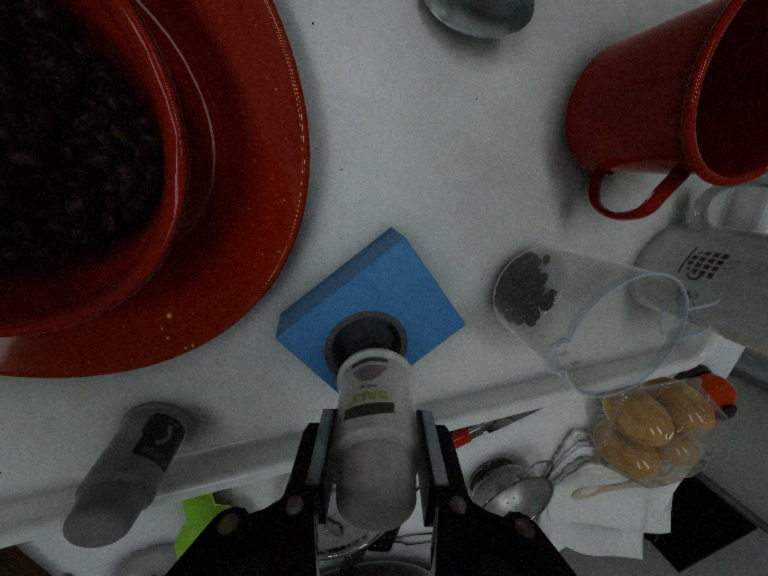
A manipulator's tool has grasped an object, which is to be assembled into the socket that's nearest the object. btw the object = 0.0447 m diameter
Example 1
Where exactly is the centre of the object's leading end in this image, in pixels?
(376, 380)
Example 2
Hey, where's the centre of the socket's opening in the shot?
(367, 348)
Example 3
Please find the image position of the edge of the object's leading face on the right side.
(413, 371)
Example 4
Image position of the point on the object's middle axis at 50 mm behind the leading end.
(376, 458)
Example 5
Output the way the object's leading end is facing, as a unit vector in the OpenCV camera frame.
[-0.03, -0.36, 0.93]
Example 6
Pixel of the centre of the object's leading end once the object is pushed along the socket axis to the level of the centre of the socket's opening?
(367, 354)
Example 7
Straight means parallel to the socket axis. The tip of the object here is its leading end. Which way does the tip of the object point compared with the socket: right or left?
Right
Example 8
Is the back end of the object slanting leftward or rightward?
It slants leftward.
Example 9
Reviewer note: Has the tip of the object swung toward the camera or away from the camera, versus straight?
The tip has swung 3.4° away from the camera.
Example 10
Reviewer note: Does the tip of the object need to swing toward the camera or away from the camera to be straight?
The tip needs to swing 3.4° toward the camera.
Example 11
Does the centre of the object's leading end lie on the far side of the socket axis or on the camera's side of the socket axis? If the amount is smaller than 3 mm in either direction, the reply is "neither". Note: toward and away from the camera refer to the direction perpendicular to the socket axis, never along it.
Far side
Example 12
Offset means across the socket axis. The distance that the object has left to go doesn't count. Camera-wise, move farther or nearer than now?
Nearer
